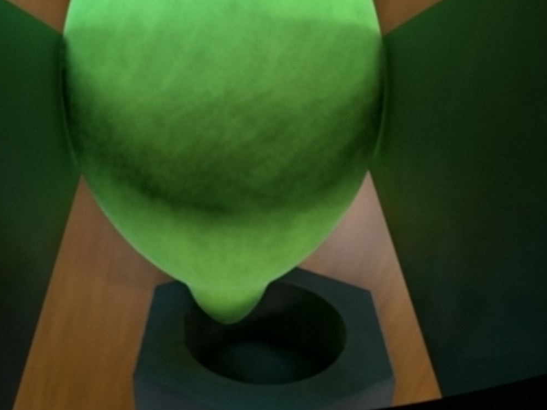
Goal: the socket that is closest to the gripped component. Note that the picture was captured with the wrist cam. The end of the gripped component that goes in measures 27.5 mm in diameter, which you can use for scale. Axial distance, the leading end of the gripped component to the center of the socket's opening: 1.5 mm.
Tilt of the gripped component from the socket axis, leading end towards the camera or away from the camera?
Towards
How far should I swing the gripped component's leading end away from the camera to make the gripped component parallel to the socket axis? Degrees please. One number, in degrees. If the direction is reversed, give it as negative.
+9
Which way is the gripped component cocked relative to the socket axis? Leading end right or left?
Right
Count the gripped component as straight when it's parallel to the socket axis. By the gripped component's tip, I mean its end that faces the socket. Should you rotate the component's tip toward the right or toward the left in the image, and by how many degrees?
Toward the left, 2°
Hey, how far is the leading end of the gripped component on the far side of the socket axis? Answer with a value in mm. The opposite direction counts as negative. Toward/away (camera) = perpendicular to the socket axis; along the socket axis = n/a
-0.7
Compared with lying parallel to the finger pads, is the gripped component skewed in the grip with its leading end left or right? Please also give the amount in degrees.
0 degrees
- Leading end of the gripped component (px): (228, 321)
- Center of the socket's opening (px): (264, 327)
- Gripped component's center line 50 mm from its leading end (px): (224, 15)
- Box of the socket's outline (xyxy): [181, 280, 346, 385]
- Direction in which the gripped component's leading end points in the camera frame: [-0.01, 0.95, 0.32]
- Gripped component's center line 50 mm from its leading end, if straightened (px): (233, 22)
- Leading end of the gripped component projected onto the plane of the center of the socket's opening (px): (228, 328)
